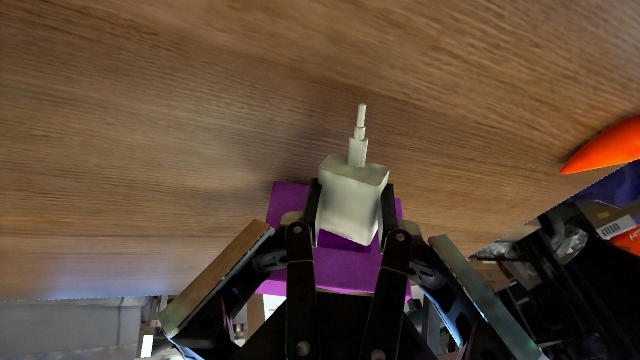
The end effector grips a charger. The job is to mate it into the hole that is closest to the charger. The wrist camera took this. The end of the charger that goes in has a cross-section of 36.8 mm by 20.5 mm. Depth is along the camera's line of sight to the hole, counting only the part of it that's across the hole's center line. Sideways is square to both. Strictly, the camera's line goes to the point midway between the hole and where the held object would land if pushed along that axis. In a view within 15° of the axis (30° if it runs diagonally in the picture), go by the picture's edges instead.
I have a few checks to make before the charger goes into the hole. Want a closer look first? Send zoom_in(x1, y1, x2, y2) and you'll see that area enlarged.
zoom_in(170, 70, 440, 340)
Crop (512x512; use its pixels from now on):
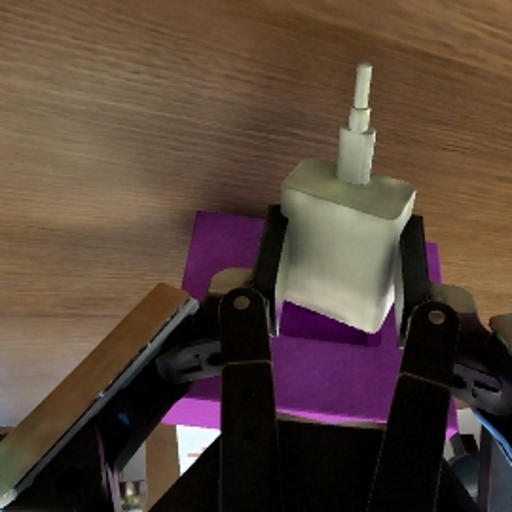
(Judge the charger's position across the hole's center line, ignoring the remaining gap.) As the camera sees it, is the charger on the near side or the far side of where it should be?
the near side
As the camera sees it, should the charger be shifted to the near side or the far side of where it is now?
the far side
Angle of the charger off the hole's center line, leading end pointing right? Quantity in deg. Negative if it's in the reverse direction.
12
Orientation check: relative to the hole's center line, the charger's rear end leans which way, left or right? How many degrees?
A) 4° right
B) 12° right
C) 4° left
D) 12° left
D
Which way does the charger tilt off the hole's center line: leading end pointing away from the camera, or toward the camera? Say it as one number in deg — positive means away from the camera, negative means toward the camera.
-11
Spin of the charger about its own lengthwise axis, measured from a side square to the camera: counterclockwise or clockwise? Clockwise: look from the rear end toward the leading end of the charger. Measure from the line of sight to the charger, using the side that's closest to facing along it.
Clockwise
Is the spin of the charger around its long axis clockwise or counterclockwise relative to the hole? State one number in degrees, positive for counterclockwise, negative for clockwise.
-25
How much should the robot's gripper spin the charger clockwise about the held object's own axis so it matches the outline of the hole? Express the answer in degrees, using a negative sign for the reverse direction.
-25
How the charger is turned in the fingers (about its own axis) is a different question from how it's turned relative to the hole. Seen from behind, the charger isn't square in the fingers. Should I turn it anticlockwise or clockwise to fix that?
anticlockwise
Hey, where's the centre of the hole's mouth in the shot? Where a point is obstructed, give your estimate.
(331, 314)
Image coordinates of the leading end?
(334, 314)
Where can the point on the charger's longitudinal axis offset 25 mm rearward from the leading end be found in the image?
(340, 262)
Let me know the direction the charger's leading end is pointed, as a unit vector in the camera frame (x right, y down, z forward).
[-0.02, 0.80, 0.61]
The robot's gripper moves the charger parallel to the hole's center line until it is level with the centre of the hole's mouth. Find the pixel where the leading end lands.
(330, 323)
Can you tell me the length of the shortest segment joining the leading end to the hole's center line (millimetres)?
3.5 mm
